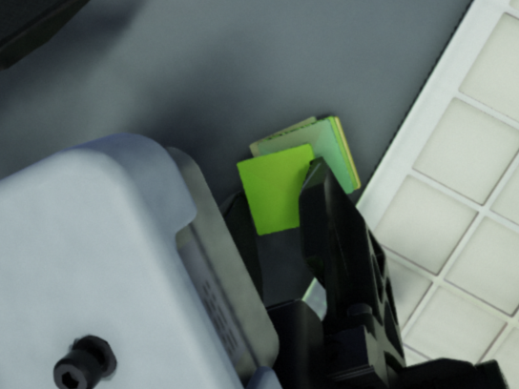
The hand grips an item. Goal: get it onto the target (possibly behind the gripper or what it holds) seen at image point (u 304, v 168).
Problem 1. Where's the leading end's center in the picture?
(285, 189)
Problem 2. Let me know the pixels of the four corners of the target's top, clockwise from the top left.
(256, 144), (328, 118), (354, 192), (282, 215)
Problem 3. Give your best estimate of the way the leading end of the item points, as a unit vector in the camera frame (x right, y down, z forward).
[0.23, -0.21, 0.95]
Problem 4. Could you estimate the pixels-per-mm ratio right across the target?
2.9
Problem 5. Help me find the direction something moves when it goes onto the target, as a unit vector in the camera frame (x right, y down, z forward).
[0.20, -0.23, 0.95]
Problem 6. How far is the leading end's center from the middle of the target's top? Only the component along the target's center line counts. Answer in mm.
Hard to tell from nearly end-on: probably 0 to 21 mm. A side view would help.
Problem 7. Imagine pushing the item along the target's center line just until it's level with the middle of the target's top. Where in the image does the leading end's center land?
(286, 187)
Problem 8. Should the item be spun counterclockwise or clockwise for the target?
Counterclockwise
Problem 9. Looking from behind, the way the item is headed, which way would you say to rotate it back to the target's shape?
Counterclockwise.
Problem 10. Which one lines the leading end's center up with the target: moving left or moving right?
Right
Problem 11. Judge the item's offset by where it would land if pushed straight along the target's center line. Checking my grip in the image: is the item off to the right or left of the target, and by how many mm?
Left, 6 mm
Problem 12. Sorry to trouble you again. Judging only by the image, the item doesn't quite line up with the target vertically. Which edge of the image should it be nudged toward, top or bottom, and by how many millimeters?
Top, 7 mm
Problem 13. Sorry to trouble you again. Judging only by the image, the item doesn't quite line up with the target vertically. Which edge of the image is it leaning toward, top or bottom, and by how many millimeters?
Bottom, 7 mm
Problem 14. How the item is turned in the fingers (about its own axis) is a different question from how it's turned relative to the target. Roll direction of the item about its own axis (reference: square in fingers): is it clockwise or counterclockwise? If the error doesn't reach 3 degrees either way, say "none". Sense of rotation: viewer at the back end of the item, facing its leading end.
Clockwise
